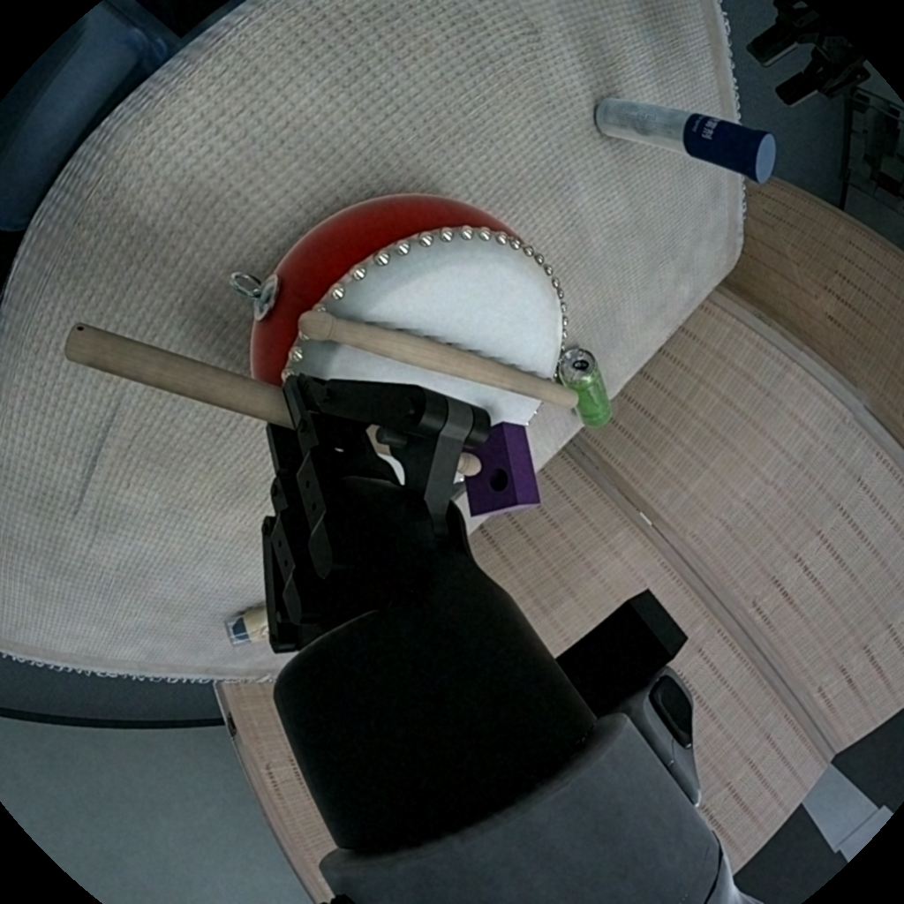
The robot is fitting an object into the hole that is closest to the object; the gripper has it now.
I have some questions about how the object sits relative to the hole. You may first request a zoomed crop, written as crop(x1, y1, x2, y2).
crop(440, 420, 540, 520)
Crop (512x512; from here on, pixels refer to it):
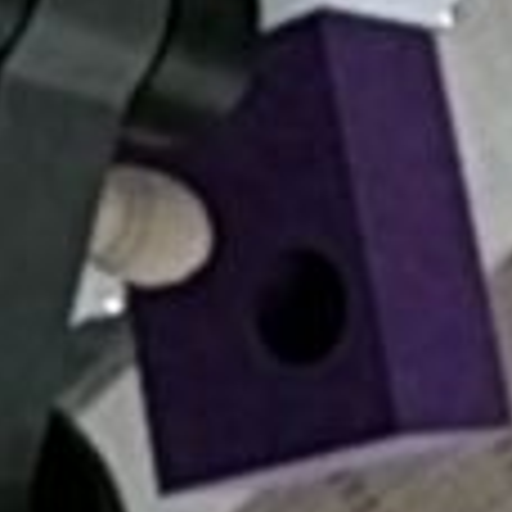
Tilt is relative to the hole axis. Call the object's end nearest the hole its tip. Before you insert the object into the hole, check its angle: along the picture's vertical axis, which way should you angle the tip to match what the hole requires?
Up
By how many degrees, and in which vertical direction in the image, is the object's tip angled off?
10.7° down
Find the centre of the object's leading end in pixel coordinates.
[196, 244]
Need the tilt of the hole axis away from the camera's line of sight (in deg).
39.0
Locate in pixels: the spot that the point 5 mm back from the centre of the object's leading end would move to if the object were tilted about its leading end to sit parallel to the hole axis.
[169, 242]
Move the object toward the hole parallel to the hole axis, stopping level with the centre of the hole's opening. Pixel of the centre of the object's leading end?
[293, 248]
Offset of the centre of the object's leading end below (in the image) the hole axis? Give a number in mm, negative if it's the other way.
-7.5
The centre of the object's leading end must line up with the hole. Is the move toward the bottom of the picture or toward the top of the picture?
down
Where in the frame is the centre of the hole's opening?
[299, 306]
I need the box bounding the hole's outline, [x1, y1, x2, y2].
[254, 246, 346, 366]
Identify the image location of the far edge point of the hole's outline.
[253, 304]
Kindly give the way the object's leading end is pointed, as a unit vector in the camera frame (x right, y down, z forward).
[0.76, 0.24, 0.61]
